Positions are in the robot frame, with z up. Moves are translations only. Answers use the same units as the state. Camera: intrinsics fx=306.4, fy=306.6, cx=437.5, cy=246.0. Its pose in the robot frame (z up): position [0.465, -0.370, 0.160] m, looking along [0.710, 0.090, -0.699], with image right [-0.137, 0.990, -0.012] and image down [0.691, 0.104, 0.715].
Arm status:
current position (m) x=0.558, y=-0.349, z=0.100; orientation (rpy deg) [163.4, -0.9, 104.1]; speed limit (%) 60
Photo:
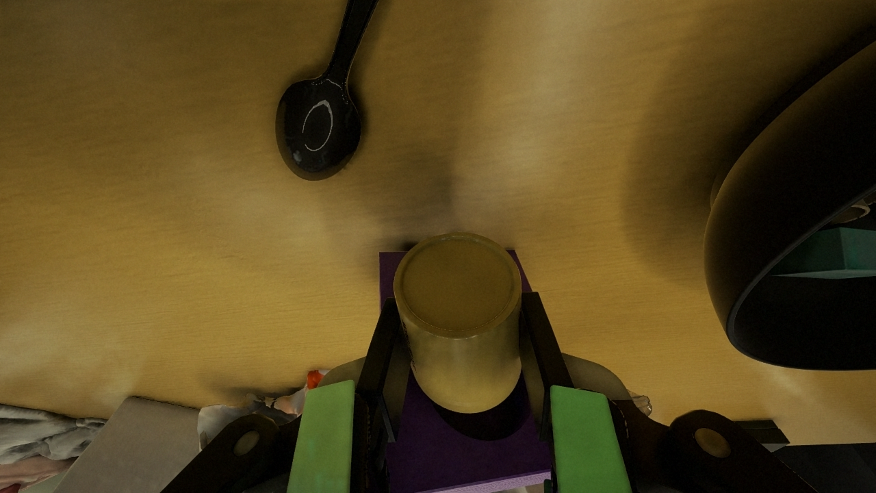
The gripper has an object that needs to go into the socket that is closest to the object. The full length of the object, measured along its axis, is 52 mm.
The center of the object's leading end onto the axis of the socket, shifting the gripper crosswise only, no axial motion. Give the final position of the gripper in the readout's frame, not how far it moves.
x=0.558, y=-0.340, z=0.104
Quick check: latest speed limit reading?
60%
